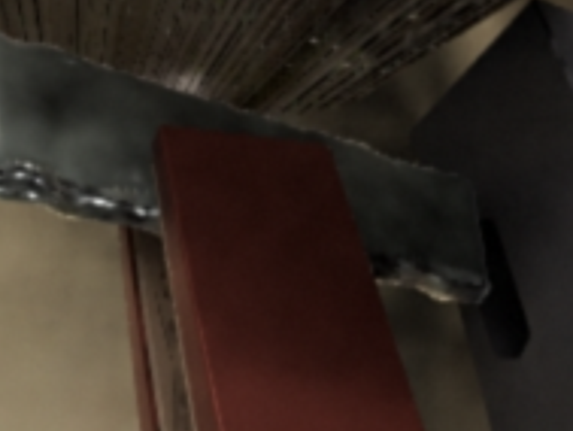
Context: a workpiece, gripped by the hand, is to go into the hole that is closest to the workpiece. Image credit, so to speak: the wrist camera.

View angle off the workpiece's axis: 56 degrees
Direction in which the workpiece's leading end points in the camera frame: [0.91, 0.25, 0.34]
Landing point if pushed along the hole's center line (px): (493, 244)
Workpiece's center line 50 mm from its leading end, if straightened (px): (165, 204)
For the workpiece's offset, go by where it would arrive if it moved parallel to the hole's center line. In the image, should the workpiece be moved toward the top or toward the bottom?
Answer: Bottom
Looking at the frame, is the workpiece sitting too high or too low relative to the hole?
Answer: Too high
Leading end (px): (476, 242)
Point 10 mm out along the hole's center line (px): (444, 285)
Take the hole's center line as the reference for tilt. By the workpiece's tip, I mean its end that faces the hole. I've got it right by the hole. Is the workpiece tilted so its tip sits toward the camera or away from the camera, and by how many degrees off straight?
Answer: Tip toward the camera, 6°
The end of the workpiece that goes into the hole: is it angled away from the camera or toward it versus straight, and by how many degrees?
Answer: Toward the camera, 6°
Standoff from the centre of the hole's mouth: 4 mm
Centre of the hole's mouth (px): (493, 289)
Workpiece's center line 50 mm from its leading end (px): (163, 154)
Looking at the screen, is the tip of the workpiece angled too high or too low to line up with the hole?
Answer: Too low
